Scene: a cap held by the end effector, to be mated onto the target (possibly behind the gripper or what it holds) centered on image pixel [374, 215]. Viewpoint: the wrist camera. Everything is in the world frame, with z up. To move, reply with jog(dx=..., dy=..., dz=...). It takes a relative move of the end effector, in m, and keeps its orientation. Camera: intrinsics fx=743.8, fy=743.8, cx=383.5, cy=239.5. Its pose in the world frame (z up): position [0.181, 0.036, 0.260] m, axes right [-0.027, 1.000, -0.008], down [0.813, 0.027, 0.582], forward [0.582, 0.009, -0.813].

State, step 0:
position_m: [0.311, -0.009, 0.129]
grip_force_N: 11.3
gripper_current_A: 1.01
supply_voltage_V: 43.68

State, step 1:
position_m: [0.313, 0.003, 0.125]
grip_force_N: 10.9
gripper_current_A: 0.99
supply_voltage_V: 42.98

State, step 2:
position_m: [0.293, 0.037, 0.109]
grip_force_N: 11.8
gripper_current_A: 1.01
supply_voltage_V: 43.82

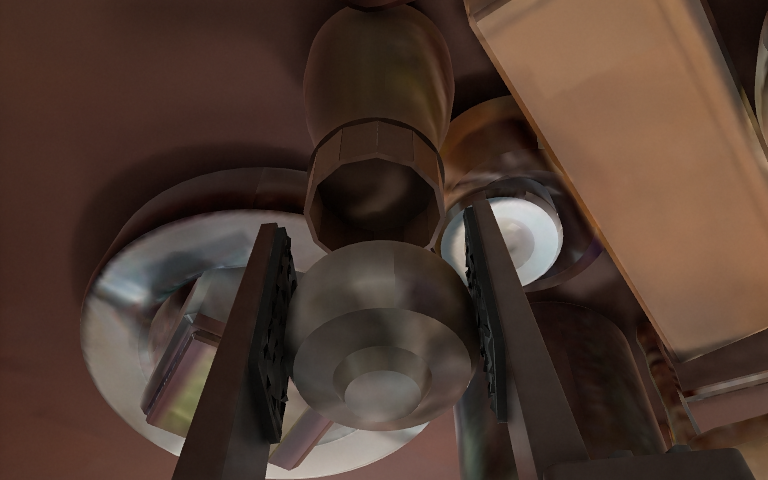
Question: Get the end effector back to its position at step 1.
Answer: jog(dx=0.020, dy=-0.034, dz=0.016)

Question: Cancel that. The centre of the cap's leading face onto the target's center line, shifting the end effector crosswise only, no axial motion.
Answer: jog(dx=-0.006, dy=-0.002, dz=0.000)

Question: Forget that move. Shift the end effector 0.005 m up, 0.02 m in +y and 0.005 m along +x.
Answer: jog(dx=0.005, dy=0.020, dz=0.005)
